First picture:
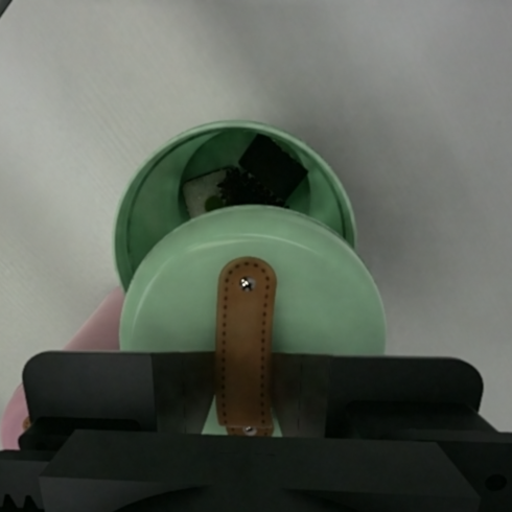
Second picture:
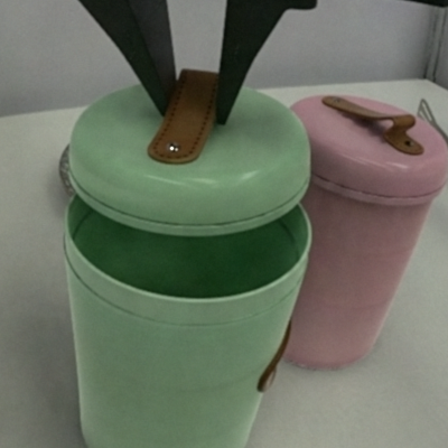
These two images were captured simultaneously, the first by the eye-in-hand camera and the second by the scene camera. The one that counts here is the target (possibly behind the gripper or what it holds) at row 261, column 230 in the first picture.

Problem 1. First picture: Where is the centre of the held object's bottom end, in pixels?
(248, 336)
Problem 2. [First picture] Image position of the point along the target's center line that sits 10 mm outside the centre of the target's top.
(228, 269)
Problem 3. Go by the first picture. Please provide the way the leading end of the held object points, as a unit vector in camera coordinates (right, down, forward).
[0.09, -0.43, 0.90]
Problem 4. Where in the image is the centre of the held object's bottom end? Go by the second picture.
(189, 160)
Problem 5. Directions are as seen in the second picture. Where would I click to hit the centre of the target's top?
(189, 212)
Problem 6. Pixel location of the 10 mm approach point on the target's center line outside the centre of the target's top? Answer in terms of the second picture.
(190, 192)
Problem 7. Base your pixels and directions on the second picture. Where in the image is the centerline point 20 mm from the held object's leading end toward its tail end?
(190, 121)
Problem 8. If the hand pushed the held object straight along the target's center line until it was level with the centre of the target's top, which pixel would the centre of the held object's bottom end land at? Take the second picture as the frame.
(188, 173)
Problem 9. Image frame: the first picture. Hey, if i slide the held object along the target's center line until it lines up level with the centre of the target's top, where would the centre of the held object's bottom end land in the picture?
(248, 329)
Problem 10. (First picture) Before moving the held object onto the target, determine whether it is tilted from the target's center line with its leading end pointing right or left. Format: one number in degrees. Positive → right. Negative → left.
-1
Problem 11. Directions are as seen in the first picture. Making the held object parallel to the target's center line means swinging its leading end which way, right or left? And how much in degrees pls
1° right
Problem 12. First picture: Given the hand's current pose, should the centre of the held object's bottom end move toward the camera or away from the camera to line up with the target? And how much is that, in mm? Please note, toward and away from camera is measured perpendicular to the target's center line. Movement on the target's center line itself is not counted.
31 mm toward
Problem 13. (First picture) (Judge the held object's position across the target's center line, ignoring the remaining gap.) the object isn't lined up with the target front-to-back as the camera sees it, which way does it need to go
forward, toward the camera
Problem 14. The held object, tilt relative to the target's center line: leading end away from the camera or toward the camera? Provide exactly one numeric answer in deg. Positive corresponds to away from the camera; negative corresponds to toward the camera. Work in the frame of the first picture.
3
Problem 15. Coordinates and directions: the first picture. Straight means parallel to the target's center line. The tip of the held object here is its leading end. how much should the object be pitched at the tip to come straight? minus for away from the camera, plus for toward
+3°
